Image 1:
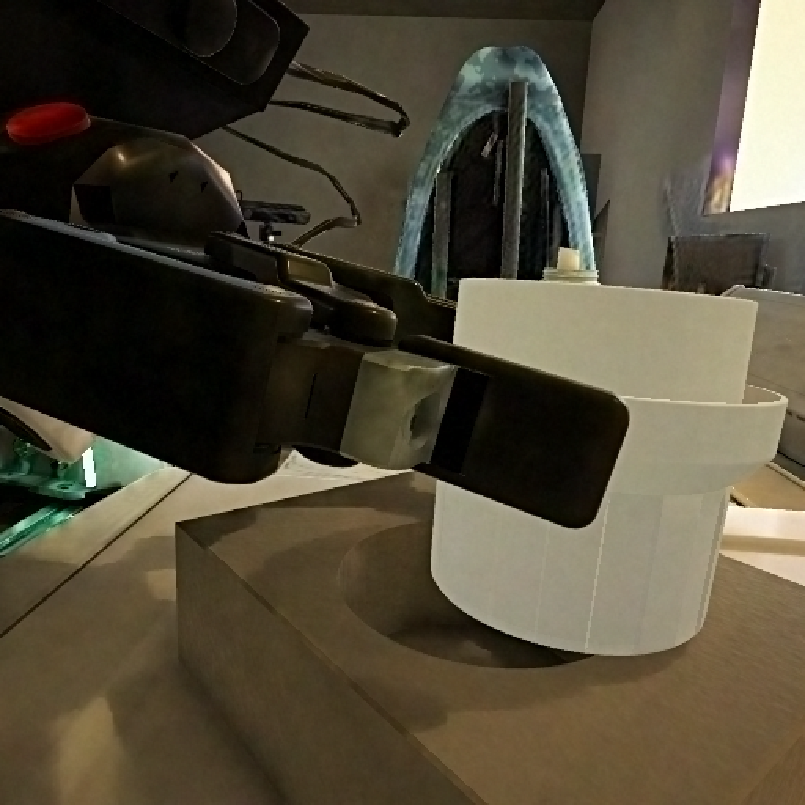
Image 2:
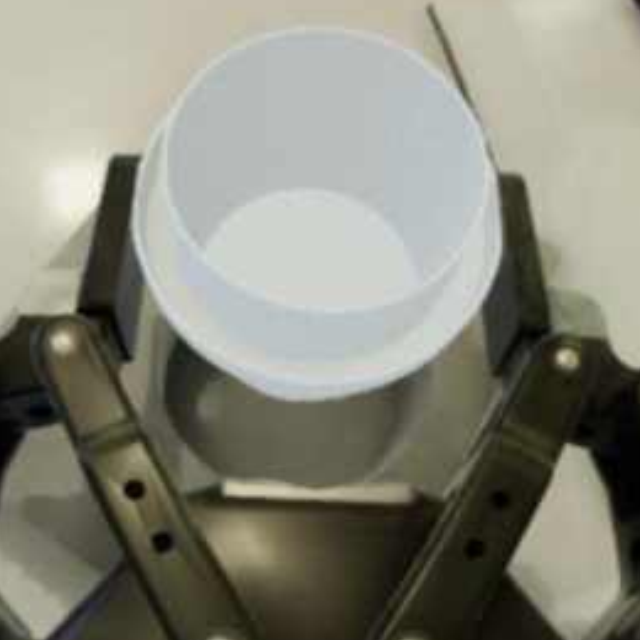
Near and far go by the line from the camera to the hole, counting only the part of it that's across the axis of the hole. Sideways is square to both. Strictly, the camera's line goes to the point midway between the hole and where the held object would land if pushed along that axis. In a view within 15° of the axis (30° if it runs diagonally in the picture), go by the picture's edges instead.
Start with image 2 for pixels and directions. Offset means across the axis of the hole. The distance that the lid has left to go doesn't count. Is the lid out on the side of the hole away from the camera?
Yes
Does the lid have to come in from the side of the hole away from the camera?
Yes
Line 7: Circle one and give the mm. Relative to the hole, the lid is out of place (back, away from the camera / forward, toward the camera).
Back, away from the camera, 17.5 mm
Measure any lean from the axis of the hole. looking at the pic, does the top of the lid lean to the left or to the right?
left
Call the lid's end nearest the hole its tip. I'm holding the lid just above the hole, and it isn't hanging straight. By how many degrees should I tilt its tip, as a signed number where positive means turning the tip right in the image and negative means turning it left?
-4°
